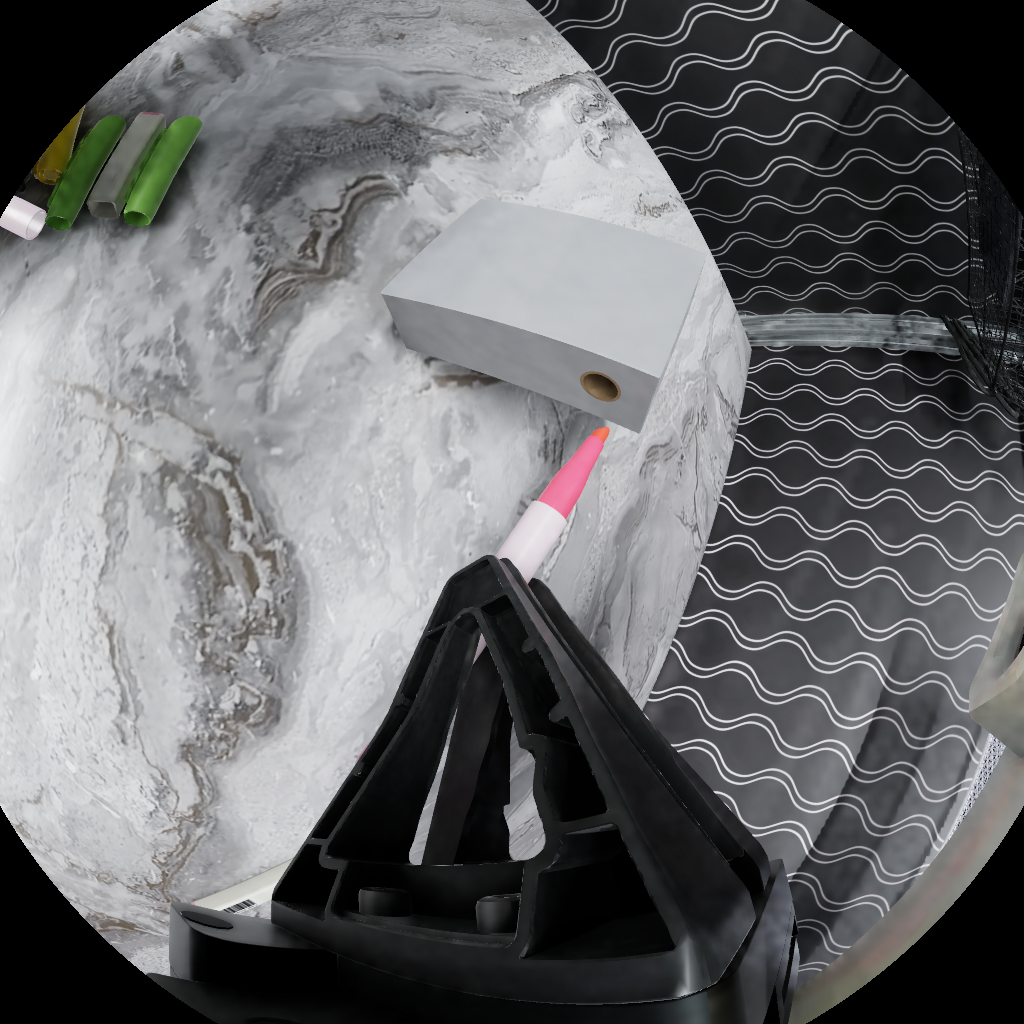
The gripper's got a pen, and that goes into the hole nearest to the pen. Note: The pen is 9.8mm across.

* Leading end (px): [604, 427]
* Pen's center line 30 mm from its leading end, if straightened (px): [554, 528]
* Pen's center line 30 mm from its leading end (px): [543, 522]
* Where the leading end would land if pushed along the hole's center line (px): [622, 391]

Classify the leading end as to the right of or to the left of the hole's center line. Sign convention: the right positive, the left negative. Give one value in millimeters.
5.8
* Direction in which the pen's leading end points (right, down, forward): [0.55, -0.80, 0.22]

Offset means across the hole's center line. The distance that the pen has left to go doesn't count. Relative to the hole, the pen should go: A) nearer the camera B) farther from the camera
B
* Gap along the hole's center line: 13.1 mm
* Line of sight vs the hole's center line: 54.3°

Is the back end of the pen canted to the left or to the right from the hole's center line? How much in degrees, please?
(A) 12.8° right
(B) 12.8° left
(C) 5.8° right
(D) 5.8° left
D
